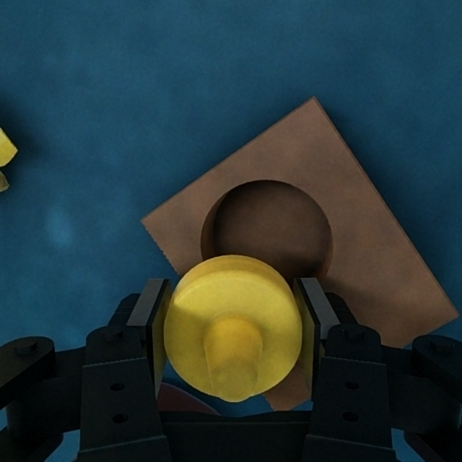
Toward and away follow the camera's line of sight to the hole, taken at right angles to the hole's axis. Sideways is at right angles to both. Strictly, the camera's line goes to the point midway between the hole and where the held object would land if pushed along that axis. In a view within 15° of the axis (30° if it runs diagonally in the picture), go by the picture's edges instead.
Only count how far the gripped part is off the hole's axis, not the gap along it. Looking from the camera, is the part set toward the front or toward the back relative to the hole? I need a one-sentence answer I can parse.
It is set toward the back.

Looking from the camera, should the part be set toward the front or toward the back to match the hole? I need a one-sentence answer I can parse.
It should be set toward the front.

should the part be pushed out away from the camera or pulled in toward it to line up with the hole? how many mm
pulled in toward the camera, 22.5 mm

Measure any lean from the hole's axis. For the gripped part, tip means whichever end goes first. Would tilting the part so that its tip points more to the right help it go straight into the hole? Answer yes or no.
yes

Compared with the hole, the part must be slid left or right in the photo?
Right
